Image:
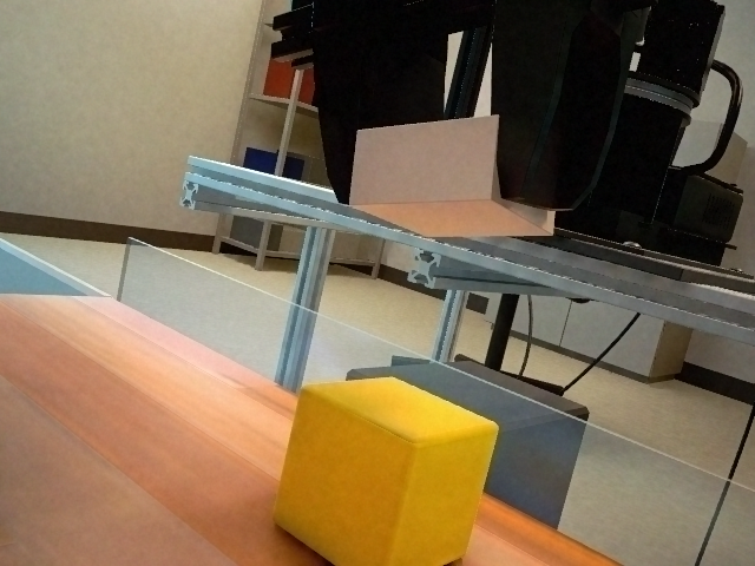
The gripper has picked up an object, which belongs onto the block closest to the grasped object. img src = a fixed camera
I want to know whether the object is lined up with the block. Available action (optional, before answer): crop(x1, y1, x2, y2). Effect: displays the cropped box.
crop(210, 90, 630, 510)
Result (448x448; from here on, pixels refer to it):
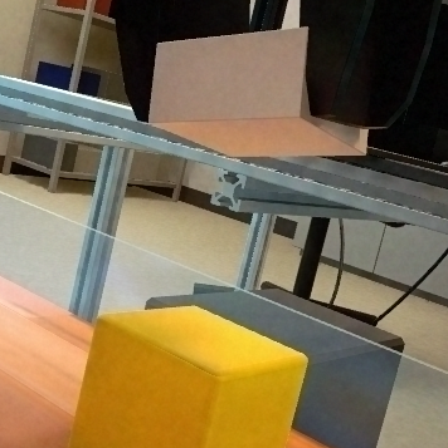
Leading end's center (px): (260, 140)
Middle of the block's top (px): (205, 334)
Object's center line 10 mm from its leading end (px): (265, 85)
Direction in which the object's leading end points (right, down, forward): [-0.11, 0.99, -0.11]
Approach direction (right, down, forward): [-0.22, 0.97, 0.13]
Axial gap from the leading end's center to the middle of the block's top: 37.3 mm
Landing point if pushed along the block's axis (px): (211, 337)
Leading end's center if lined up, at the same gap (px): (252, 138)

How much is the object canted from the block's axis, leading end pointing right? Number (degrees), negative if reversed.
+8

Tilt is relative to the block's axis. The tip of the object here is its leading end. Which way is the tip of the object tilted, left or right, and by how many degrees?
Right, 8 degrees

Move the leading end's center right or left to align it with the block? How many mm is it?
1.4 mm left

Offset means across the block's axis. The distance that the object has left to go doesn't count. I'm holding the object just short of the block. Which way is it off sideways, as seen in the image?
Right.

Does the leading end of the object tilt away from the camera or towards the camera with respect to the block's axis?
Towards

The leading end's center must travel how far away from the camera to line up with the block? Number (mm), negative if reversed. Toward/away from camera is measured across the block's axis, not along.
+1.1

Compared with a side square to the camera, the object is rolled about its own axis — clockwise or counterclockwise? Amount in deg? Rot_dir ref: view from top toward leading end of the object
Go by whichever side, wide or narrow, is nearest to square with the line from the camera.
29 degrees clockwise

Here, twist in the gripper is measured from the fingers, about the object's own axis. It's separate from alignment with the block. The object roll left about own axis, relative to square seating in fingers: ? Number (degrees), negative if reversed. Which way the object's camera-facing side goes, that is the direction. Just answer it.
-6

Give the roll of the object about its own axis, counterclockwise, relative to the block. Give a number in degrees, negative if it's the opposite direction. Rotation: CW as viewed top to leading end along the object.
+5
